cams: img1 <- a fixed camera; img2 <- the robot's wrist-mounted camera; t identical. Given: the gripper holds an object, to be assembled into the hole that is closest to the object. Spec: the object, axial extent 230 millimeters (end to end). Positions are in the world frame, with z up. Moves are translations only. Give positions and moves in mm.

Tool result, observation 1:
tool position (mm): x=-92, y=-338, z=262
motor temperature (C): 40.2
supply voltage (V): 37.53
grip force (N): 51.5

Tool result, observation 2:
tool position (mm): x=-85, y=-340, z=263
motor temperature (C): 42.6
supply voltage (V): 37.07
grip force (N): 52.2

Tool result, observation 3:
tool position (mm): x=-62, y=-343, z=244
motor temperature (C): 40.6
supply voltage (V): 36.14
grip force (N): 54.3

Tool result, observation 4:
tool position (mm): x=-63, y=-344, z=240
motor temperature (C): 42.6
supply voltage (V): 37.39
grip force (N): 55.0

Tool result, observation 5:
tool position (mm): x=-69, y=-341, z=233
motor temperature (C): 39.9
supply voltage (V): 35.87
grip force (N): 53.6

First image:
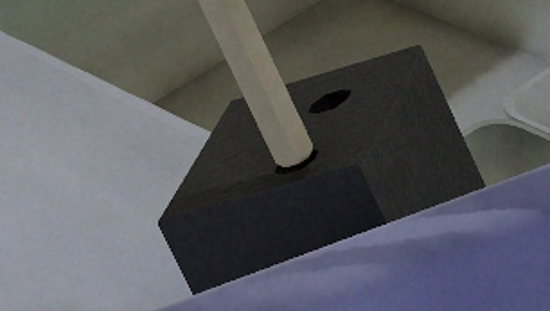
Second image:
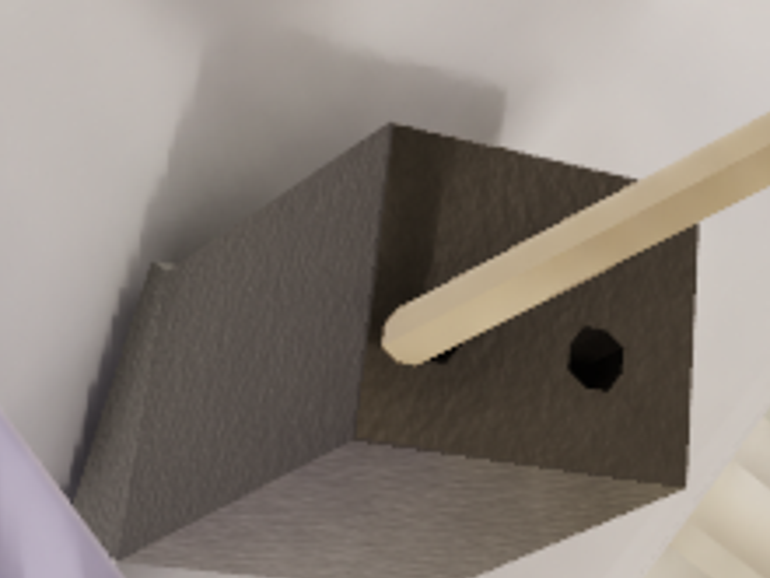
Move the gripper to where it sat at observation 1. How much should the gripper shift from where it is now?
x=-23, y=3, z=29

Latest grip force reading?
53.6 N

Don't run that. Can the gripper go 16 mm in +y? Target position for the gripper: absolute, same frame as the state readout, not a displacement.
x=-69, y=-325, z=233
